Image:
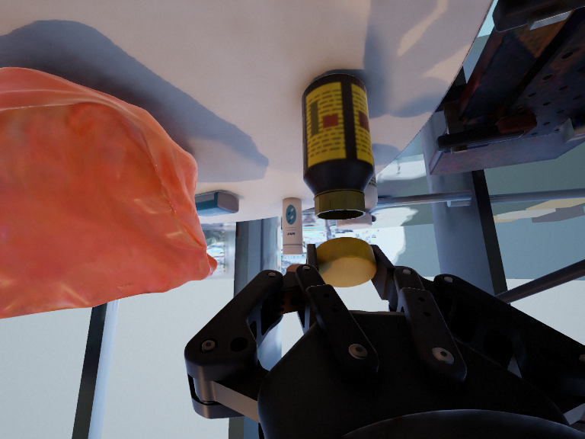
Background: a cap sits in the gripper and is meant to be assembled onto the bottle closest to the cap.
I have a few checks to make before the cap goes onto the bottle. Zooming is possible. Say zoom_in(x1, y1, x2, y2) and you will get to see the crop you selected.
zoom_in(280, 200, 380, 300)
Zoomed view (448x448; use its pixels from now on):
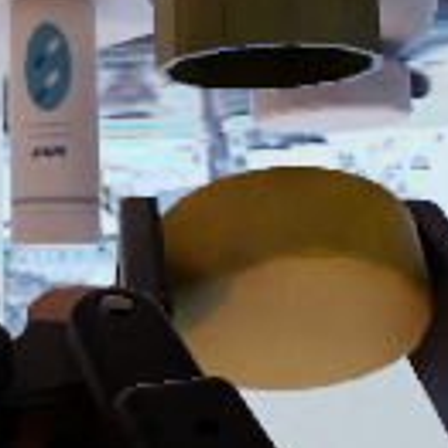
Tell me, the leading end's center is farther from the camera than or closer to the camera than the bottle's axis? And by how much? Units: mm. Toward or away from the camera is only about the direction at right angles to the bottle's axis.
Hard to tell from this view: probably between 3.0 mm closer and 9.0 mm farther. A closer look or another angle would help.
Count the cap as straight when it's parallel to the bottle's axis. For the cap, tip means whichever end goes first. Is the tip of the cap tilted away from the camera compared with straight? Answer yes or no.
yes
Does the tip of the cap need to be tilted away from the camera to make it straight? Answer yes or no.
no
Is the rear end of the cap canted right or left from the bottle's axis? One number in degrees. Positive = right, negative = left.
3.7
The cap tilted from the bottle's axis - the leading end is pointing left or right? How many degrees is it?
Left, 3.7 deg
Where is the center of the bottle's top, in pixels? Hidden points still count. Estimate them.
[267, 70]
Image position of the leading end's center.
[278, 241]
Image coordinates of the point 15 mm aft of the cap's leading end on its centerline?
[289, 324]
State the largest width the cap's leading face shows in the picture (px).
267 px
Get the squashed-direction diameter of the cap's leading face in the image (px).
147 px
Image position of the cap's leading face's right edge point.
[413, 230]
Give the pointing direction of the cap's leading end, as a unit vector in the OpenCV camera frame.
[0.04, -0.73, 0.68]
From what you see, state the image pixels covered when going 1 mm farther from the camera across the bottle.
1.3
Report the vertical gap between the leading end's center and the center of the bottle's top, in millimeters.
27.3 mm
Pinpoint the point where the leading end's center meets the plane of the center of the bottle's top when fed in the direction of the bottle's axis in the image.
[268, 75]
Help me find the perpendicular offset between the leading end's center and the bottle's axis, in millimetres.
3.9 mm
